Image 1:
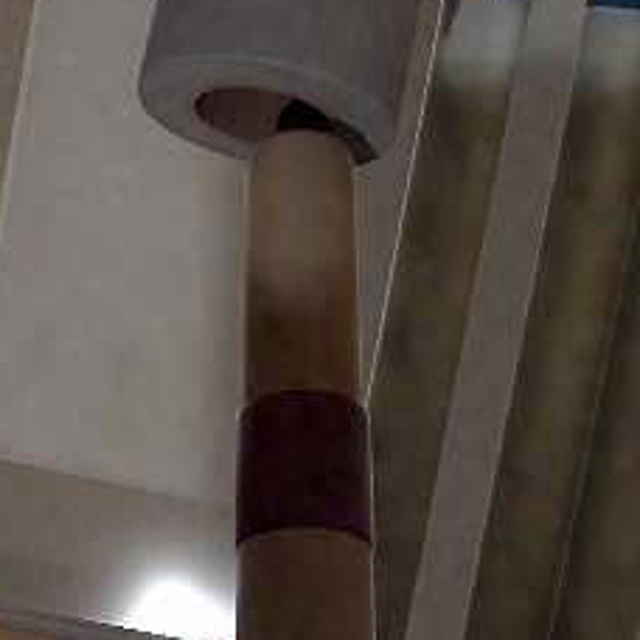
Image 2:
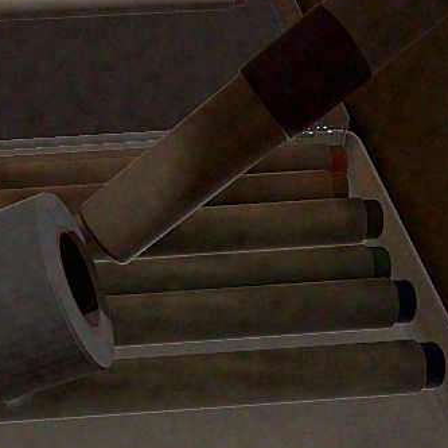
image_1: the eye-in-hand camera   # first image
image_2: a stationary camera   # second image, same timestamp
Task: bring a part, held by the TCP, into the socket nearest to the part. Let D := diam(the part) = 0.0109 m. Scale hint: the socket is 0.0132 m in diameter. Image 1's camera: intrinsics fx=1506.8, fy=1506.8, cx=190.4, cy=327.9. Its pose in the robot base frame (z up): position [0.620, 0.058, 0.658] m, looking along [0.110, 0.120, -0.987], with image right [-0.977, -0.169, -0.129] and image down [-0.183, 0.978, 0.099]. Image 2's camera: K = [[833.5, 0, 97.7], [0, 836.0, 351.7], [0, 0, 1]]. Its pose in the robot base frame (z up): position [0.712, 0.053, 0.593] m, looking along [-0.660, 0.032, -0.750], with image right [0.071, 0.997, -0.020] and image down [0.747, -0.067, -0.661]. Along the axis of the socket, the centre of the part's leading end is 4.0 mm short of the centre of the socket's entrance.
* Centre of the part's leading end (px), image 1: (299, 157)
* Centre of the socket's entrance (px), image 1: (264, 119)
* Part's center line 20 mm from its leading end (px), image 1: (301, 350)
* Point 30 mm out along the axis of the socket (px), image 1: (198, 431)
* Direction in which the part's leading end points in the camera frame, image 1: [0.03, -0.87, 0.50]
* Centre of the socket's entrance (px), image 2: (80, 280)
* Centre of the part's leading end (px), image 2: (99, 238)
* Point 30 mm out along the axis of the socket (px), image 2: (304, 201)
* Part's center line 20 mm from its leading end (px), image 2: (222, 139)
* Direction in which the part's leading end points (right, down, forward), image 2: [-0.77, 0.58, 0.28]
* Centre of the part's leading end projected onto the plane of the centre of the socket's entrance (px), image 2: (71, 248)
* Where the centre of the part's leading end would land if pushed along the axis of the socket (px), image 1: (307, 117)
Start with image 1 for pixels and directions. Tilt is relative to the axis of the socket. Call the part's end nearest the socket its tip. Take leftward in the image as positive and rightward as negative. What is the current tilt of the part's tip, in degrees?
10°
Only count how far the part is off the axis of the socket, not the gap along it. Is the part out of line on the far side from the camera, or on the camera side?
On the camera side, 2.5 mm.
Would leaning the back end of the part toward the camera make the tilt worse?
Yes
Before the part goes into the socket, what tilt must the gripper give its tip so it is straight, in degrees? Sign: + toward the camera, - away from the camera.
+16°
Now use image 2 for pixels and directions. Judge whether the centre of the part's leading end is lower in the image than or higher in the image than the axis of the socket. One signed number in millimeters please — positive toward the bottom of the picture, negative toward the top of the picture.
-4.3
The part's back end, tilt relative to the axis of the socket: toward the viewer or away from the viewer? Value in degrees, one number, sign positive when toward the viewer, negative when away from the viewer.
1
